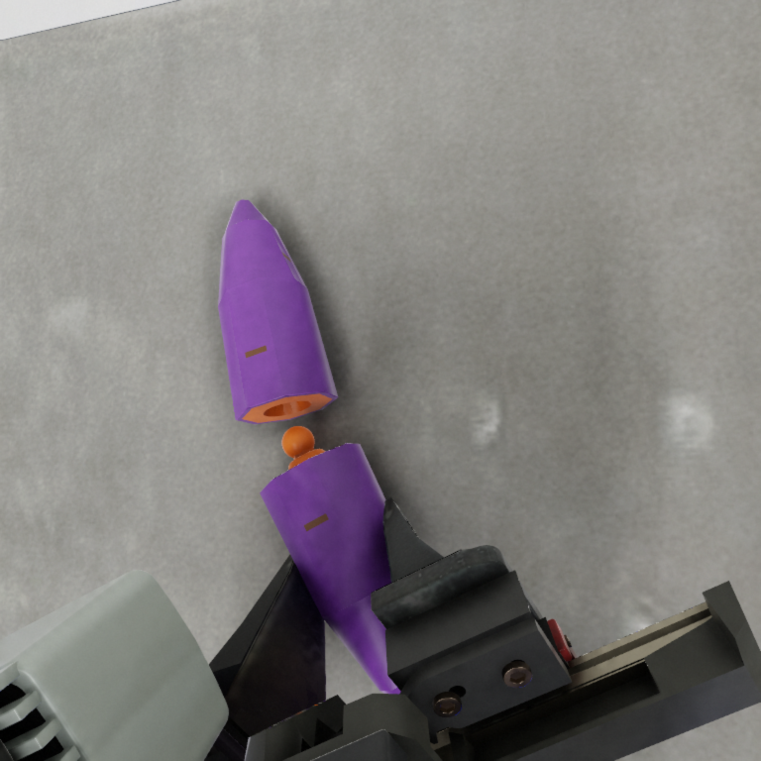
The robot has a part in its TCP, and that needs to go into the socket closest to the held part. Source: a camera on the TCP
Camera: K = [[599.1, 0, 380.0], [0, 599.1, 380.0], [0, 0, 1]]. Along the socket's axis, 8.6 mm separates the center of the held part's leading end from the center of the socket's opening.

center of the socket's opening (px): (287, 408)
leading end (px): (291, 428)
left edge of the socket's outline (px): (264, 413)
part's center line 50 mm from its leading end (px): (357, 565)
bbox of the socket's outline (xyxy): [264, 401, 310, 415]
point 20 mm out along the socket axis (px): (299, 463)
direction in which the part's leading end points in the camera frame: [-0.46, -0.86, 0.22]
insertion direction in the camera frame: [-0.25, -0.94, 0.24]
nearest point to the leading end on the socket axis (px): (292, 431)
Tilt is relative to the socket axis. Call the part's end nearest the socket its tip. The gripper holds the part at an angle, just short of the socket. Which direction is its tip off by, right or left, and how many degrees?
Left, 12.7 degrees
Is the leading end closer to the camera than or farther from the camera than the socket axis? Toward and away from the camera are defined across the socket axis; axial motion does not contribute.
closer
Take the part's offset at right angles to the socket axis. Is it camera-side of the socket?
Yes.
